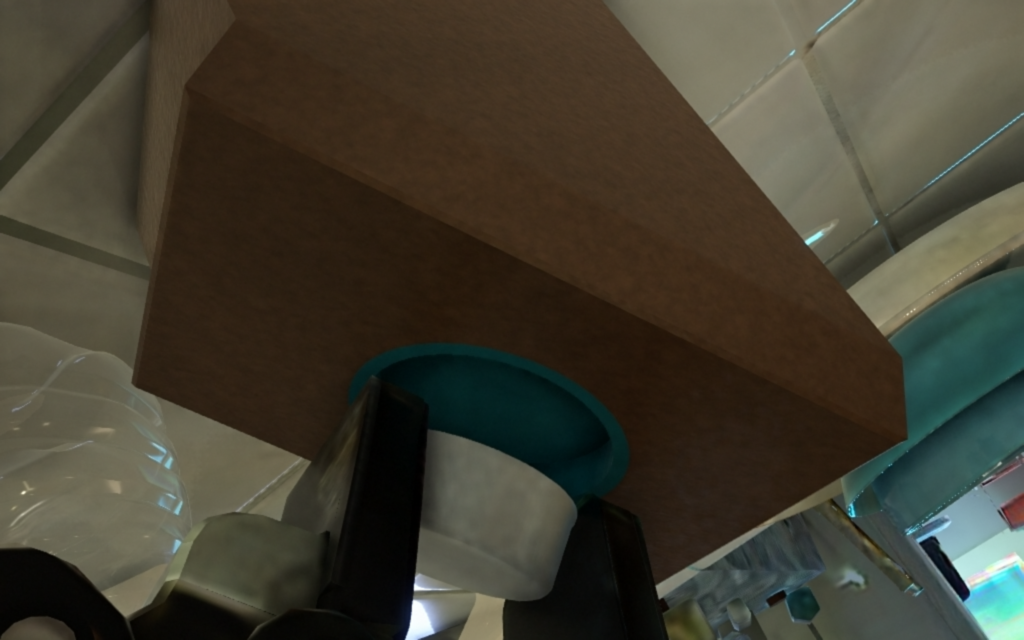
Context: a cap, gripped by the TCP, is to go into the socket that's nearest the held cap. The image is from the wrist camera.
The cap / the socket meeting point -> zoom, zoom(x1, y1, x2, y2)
zoom(230, 130, 740, 640)
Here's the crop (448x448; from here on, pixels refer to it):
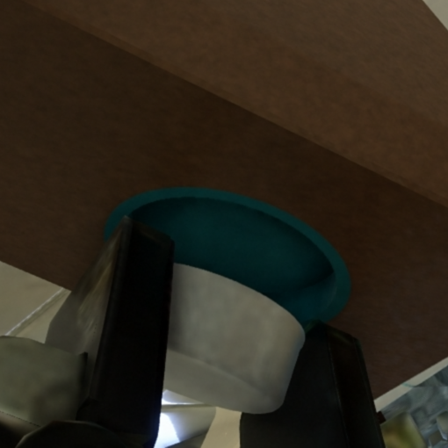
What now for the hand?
Swing the cap's back end 4° right and 11° closer to the camera, pivoting on its leading end. Move the cap 3.0 mm closer to the camera. Then guide it straight in.
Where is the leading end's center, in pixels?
(212, 306)
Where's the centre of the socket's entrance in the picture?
(225, 268)
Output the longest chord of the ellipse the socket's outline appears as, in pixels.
226 px
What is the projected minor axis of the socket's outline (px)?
118 px
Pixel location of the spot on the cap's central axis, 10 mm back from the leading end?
(187, 372)
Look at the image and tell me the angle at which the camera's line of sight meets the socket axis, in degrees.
58°
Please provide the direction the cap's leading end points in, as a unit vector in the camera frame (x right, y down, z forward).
[0.32, -0.82, 0.47]
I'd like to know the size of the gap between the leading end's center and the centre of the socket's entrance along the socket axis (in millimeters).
4.9 mm
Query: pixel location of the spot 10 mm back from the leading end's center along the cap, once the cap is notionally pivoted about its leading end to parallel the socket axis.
(194, 369)
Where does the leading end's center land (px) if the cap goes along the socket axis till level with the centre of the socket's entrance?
(220, 278)
